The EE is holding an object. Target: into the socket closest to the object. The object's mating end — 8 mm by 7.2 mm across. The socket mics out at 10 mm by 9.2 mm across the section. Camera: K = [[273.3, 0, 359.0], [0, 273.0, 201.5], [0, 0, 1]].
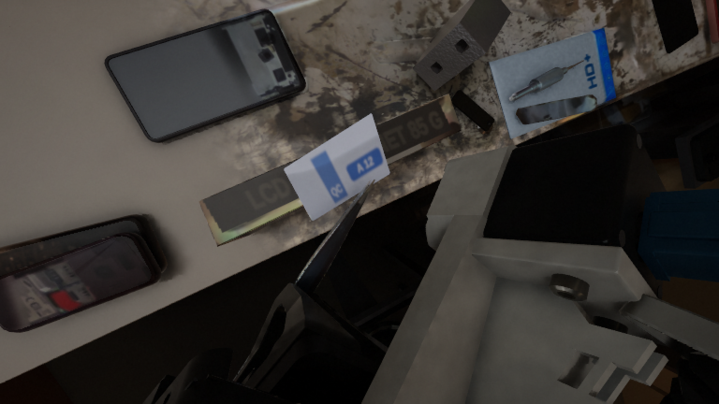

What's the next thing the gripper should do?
Tilt the object's rear end 4° towards the camera, pivoting on its leading end. Turn it 2° counterclockwise, as seen from its rear end. Move the object 6.2 mm away from the camera. Then slide it straight in.
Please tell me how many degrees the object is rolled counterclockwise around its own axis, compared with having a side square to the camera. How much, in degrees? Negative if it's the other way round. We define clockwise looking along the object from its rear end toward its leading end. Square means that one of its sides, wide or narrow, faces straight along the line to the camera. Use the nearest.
-17
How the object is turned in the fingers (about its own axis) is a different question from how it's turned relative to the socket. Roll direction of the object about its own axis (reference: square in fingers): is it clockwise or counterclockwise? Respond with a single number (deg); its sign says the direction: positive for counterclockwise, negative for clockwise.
+6
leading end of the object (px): [372, 180]
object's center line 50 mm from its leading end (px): [328, 249]
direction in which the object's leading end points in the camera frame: [0.52, -0.82, 0.24]
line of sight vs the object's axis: 71°
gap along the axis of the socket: 140.5 mm
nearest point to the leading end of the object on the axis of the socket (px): [370, 183]
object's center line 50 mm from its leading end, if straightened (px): [326, 248]
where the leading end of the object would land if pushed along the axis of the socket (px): [465, 40]
